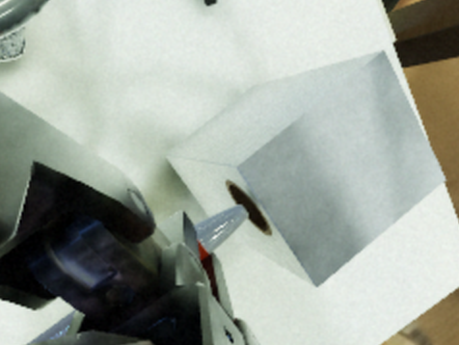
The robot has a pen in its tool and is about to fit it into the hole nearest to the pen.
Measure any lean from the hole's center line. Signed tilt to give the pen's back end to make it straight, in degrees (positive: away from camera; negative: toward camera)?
-10.9°
